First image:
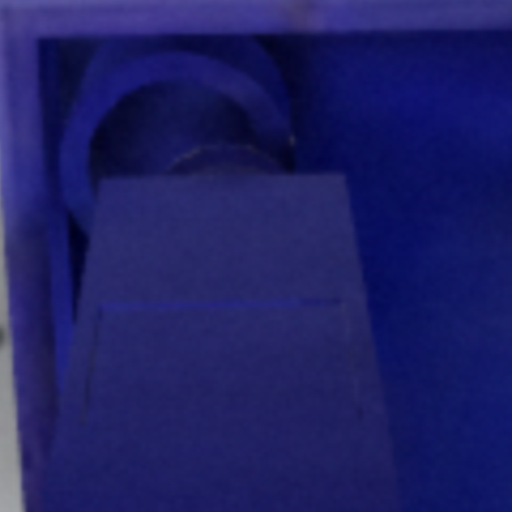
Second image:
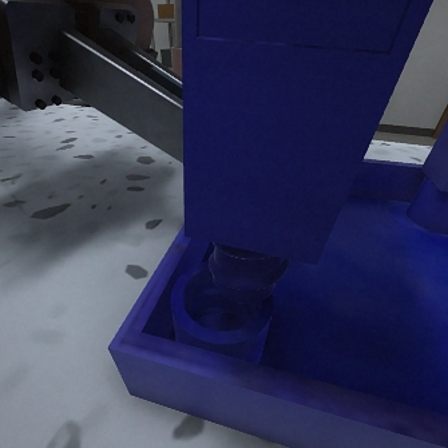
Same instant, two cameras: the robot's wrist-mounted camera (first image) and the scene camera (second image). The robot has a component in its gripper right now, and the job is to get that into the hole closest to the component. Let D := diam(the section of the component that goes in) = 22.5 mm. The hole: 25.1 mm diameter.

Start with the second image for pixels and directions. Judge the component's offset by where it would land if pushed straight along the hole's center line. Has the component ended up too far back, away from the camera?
Yes

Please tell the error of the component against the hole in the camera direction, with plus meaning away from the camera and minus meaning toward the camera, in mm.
+5.9 mm

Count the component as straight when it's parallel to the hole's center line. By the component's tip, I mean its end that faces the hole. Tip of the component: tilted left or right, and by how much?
Left by 3°

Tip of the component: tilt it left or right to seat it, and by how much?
Right by 3°
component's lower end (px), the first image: [225, 211]
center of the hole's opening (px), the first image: [176, 167]
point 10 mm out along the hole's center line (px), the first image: [174, 190]
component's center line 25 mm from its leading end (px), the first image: [225, 285]
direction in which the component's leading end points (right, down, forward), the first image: [0.01, -0.44, 0.90]
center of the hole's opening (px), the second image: [221, 295]
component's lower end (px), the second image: [243, 278]
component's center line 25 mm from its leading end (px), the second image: [256, 216]
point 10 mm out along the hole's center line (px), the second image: [223, 273]
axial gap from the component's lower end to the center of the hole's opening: 2.4 mm
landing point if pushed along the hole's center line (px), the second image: [242, 283]
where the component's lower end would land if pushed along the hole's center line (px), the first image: [225, 205]

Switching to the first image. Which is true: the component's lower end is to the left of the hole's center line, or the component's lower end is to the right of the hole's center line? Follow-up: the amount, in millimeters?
right, 7.1 mm
